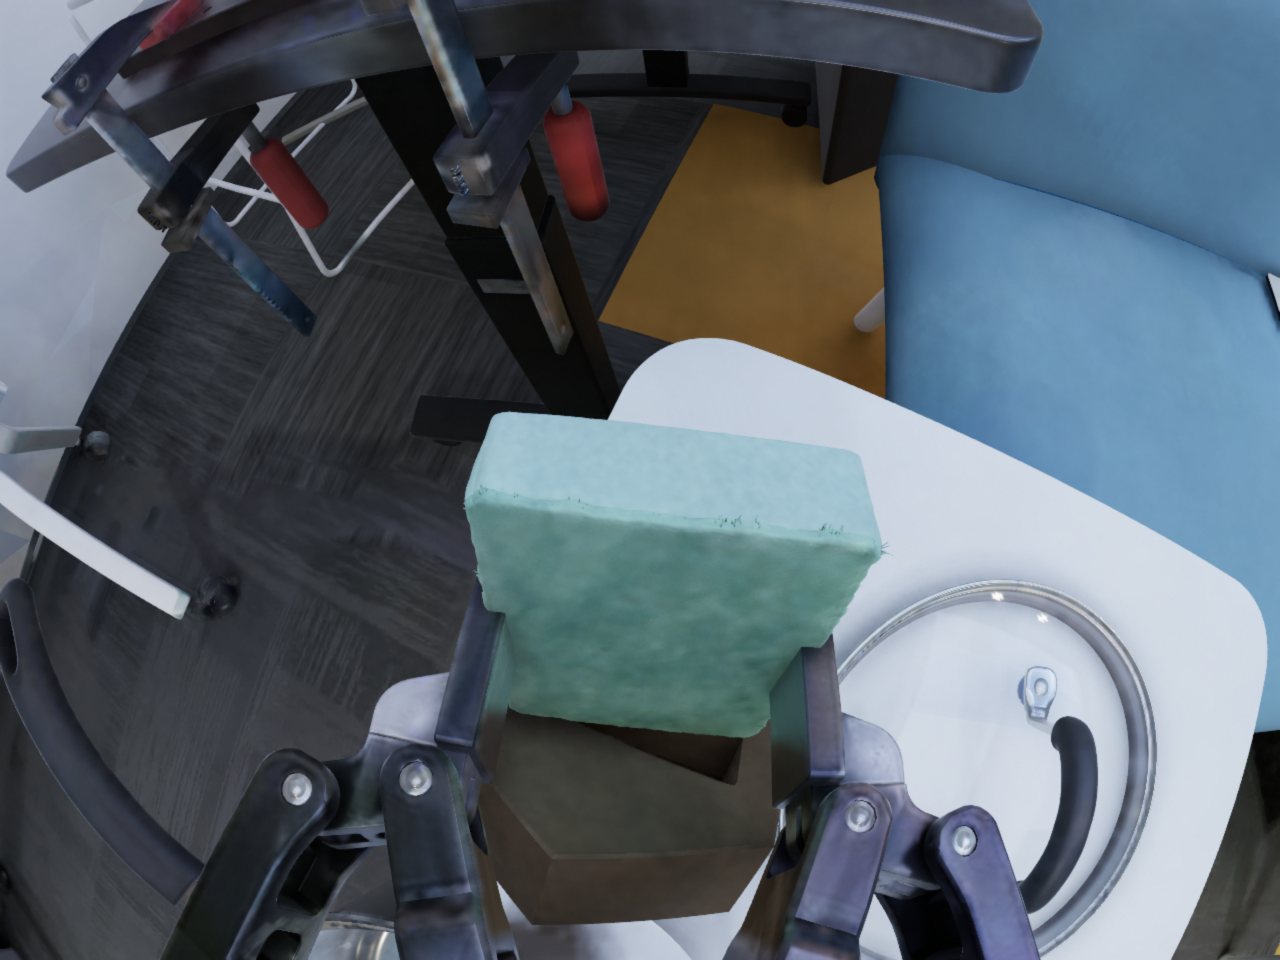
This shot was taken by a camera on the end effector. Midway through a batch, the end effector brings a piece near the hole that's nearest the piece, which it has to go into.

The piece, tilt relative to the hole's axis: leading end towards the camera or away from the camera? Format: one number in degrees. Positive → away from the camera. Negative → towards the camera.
28.7
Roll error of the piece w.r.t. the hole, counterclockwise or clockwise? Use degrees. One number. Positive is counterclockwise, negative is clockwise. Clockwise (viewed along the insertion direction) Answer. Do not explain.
18.1
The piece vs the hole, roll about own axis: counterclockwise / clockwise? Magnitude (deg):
Counterclockwise, 18.1°
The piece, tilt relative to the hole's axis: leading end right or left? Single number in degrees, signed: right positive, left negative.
2.3
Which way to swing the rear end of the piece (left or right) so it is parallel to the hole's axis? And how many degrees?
Right, 2.3°
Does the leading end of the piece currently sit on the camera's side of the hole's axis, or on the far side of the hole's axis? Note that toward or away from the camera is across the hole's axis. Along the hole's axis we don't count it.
Camera's side
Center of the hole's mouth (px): (628, 719)
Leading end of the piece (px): (635, 699)
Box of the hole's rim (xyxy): [509, 660, 742, 782]
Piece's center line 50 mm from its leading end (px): (657, 593)
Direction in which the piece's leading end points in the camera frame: [-0.09, 0.68, 0.72]
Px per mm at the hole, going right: 3.7
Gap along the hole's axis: 10.9 mm
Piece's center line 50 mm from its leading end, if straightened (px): (691, 522)
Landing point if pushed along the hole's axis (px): (625, 729)
